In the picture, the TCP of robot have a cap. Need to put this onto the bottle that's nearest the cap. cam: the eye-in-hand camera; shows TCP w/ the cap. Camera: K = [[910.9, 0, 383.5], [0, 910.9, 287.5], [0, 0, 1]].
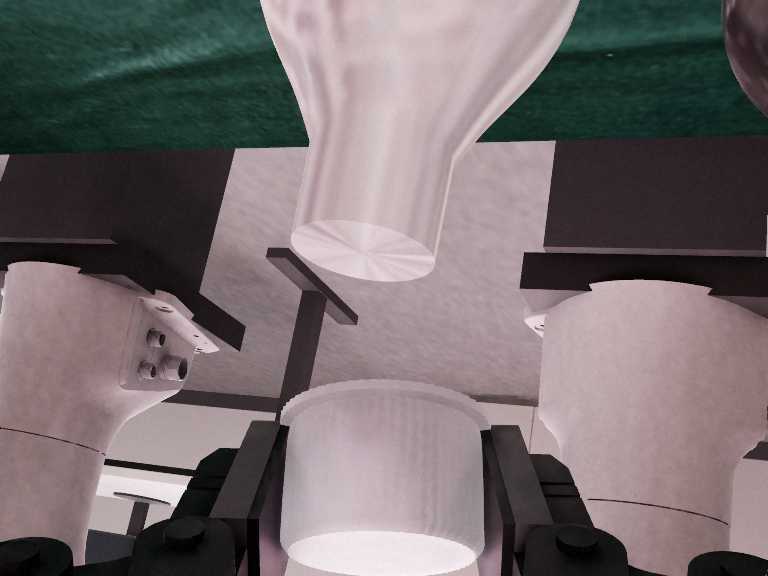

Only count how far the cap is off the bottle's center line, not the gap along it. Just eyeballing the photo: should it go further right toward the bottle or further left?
It should go further left.
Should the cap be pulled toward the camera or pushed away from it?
pushed
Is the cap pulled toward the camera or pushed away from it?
pulled
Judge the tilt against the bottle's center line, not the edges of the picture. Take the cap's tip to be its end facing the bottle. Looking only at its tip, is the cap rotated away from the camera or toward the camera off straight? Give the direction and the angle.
Away from the camera, 10.6°
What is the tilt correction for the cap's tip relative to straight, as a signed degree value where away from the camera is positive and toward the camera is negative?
-10.6°
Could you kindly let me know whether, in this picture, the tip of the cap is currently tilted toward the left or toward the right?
The tip is tilted toward the left.
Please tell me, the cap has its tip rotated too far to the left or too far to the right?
Too far to the left.
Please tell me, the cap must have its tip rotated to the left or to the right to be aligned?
To the right.
